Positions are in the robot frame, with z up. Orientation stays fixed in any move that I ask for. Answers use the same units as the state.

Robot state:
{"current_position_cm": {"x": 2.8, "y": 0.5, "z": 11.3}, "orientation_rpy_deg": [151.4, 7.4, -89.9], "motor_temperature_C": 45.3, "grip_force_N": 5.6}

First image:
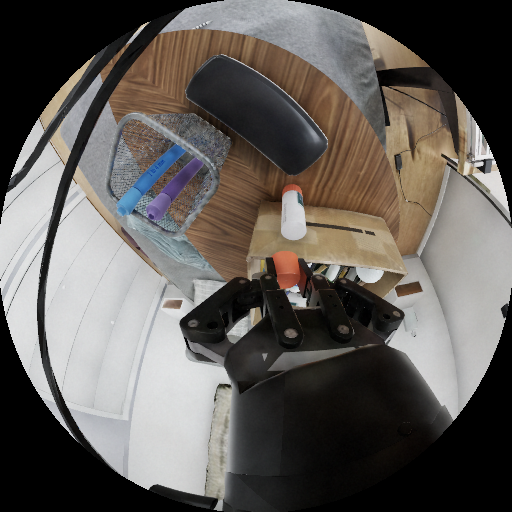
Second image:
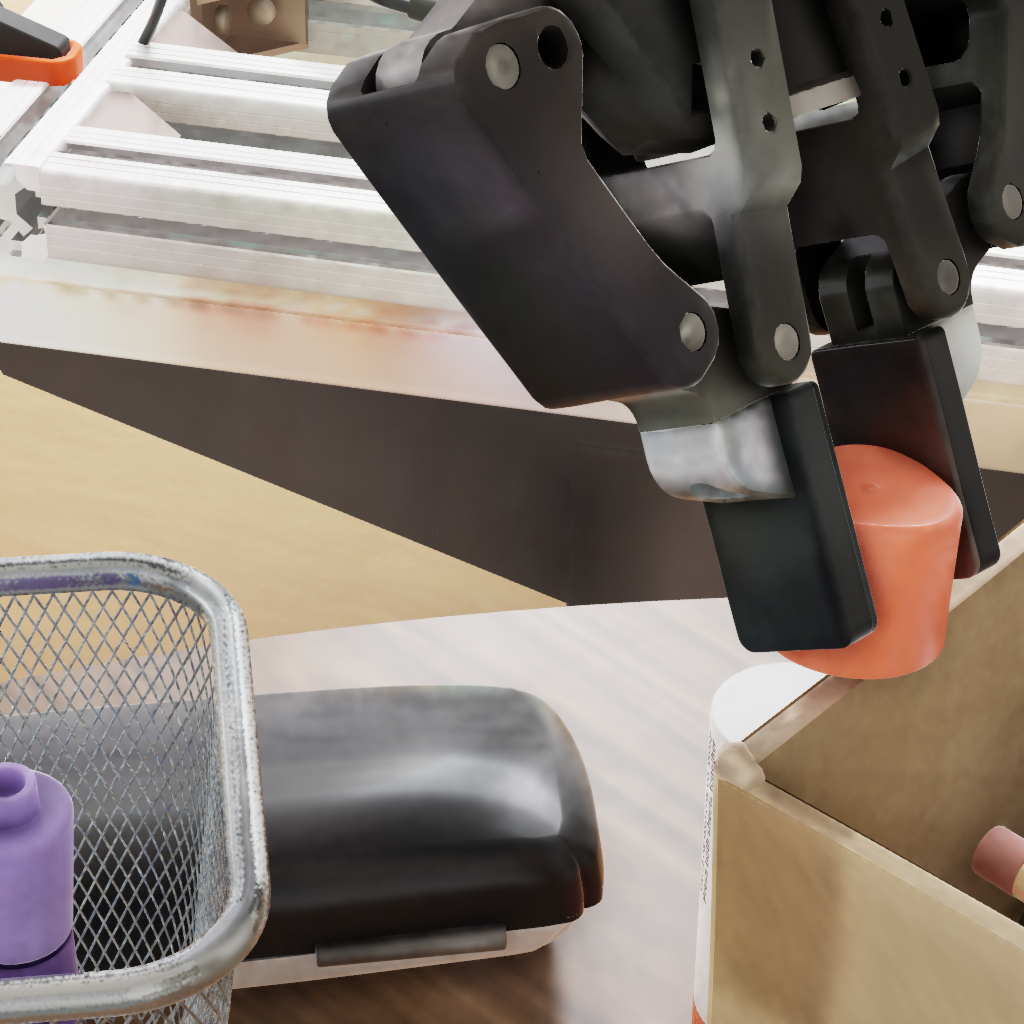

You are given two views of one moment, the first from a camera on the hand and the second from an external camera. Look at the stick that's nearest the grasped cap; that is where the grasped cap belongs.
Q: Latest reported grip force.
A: 5.6 N

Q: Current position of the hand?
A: {"x": 2.8, "y": 0.5, "z": 11.3}
